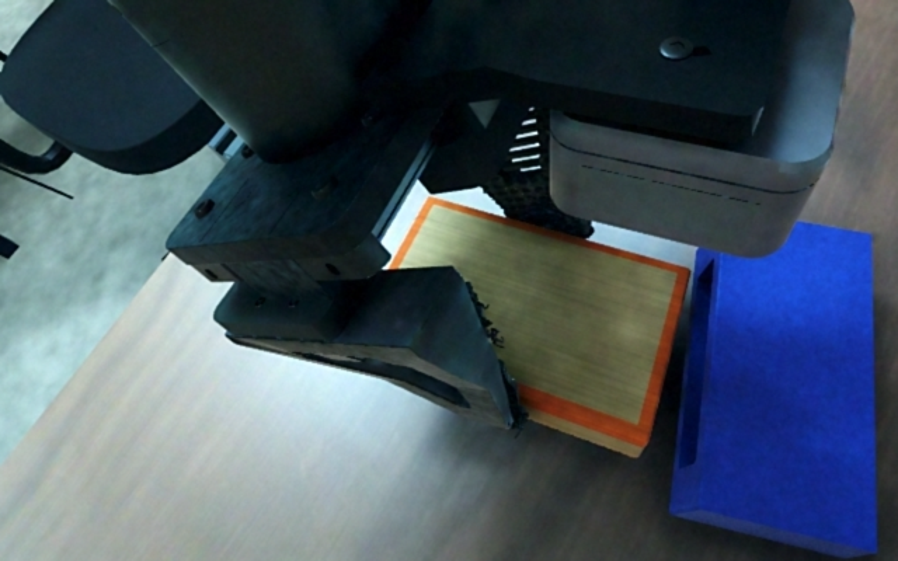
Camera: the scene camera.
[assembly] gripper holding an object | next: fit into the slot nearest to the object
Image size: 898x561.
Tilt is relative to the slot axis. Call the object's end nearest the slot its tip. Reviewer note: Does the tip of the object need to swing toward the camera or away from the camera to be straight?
The tip needs to swing 7° away from the camera.

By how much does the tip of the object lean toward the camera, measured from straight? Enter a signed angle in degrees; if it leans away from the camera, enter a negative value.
7°

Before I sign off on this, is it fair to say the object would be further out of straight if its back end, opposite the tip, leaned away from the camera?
Yes

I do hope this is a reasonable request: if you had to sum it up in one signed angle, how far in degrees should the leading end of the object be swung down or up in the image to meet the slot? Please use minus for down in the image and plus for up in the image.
+6°

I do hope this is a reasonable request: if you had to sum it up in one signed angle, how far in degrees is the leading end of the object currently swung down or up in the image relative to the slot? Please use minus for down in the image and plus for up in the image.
-6°

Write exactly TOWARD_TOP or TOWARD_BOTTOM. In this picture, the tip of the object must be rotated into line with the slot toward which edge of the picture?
TOWARD_TOP

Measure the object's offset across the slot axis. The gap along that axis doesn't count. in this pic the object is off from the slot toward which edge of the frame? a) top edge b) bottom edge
b
